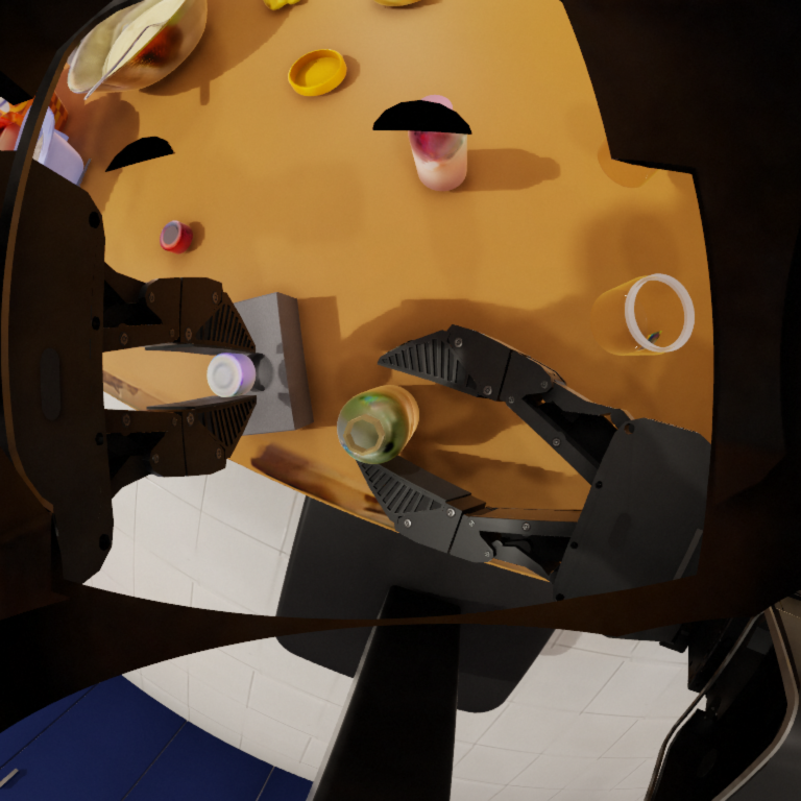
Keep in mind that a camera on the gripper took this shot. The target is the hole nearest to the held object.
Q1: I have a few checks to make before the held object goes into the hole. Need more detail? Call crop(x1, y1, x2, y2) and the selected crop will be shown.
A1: crop(210, 320, 320, 430)
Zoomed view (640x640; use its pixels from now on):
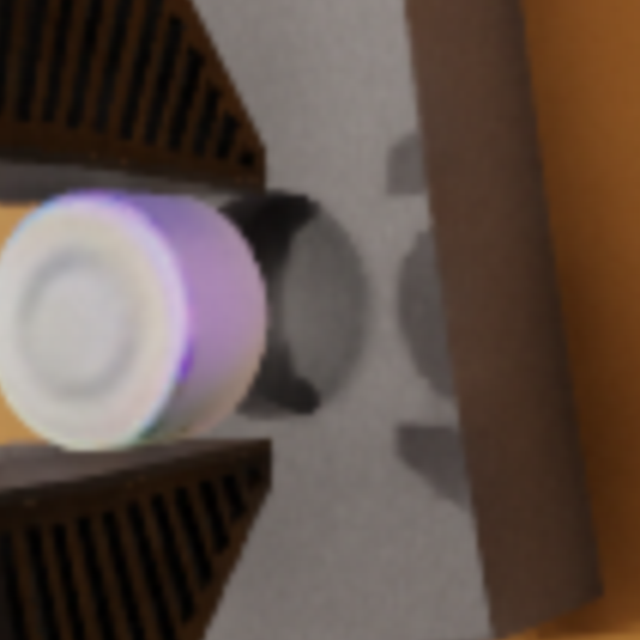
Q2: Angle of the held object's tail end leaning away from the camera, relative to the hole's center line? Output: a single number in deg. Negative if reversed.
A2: -1
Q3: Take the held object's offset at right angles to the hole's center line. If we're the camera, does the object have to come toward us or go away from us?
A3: away from us
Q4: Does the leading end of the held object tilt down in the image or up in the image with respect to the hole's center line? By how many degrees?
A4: 1° down
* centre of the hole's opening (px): (269, 305)
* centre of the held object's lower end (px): (167, 316)
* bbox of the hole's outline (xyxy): [174, 190, 369, 420]
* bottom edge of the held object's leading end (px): (176, 440)
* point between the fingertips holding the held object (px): (133, 319)
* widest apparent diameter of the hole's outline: 231 px
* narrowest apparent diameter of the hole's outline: 194 px
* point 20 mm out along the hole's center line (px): (170, 314)
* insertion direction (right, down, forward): [0.15, -0.10, 0.98]
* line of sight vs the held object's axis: 31°
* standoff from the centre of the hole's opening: 25.1 mm
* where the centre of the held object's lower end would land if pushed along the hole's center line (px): (293, 306)
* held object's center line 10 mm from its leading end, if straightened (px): (110, 321)
